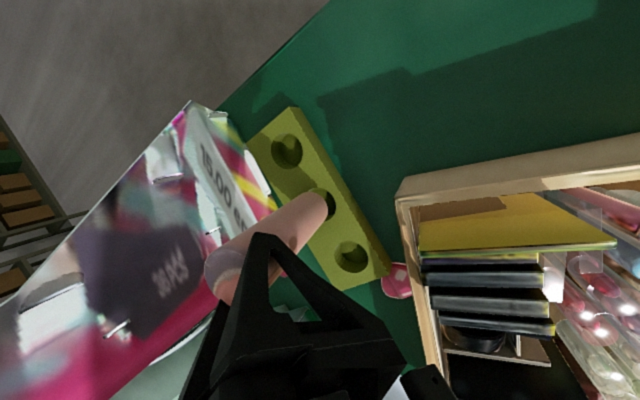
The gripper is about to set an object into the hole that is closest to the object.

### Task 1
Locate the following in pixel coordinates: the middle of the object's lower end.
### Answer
(311, 208)
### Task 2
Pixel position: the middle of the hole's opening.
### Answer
(319, 205)
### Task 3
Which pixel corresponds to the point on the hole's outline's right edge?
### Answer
(336, 207)
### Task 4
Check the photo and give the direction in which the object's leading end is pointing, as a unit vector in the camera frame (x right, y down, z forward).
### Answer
[0.29, -0.26, 0.92]
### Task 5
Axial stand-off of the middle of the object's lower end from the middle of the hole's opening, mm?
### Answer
17.9 mm
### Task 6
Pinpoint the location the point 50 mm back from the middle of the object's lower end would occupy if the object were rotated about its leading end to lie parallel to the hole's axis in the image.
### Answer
(286, 227)
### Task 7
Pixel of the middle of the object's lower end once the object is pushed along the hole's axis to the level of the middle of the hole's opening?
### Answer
(317, 203)
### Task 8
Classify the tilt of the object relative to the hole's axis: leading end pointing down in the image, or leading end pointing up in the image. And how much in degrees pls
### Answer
Down, 2 degrees
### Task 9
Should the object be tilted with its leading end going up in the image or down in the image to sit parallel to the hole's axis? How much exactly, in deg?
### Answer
Up, 2 degrees
